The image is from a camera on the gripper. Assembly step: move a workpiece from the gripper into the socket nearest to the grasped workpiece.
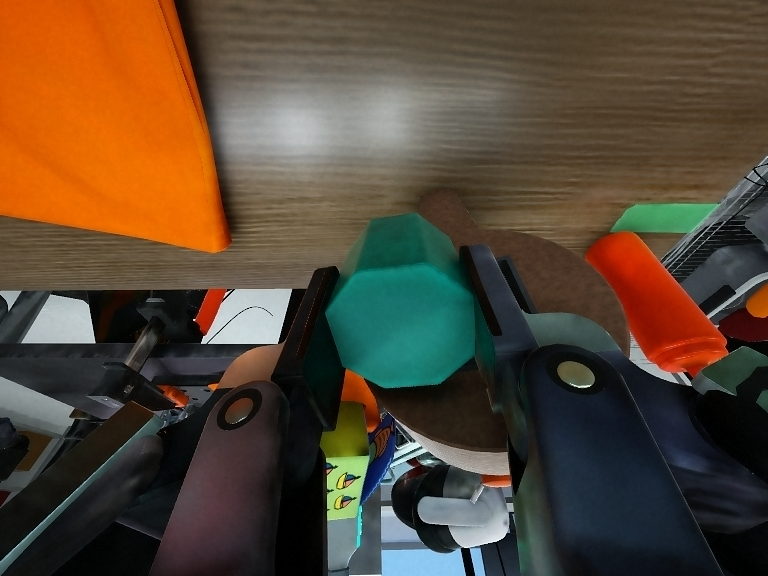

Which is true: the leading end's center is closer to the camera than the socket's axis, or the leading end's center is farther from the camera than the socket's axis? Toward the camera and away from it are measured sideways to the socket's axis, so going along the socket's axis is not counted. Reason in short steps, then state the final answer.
Leading end at (408, 338), socket at (469, 309)
Gap along the axis ≈ 12.8 mm
Pushed straight in, it lands at (417, 355)
Its miss has a component of 31.2 px closer to the camera
Scale that way ≈ 2.25 px/mm
Offset = 31.2 / 2.25 = 13.9 mm
Final answer: Closer
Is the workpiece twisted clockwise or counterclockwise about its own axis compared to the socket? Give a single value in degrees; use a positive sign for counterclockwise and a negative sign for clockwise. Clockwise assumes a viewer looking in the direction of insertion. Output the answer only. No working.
+1
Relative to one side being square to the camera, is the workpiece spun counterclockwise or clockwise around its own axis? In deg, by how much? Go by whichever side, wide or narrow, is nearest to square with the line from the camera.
Clockwise, 3 degrees
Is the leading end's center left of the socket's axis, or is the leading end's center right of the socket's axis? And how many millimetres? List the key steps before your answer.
Leading end at (408, 338), socket at (469, 309)
Gap along the axis ≈ 12.8 mm
Pushed straight in, it lands at (417, 355)
Its miss has a component of 63.1 px left
Scale that way ≈ 2.63 px/mm
Offset = 63.1 / 2.63 = 24.0 mm
Final answer: Left, 24.0 mm
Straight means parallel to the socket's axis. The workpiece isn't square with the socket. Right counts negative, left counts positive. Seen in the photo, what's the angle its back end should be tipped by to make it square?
10°
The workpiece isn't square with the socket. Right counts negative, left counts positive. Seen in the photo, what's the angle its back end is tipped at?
-10°
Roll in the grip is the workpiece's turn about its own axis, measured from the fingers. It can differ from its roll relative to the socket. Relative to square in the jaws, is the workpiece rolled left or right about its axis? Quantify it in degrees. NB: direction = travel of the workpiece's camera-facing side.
0 degrees
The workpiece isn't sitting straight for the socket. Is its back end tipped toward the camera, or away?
Away
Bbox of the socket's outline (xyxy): [413, 259, 549, 371]
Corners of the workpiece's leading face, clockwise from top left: (384, 308), (429, 303), (445, 384), (378, 389)
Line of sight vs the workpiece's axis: 50 degrees
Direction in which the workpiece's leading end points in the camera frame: [0.16, 0.86, 0.48]
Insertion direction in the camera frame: [0.31, 0.63, 0.71]
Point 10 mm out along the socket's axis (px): (467, 294)
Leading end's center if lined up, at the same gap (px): (466, 289)
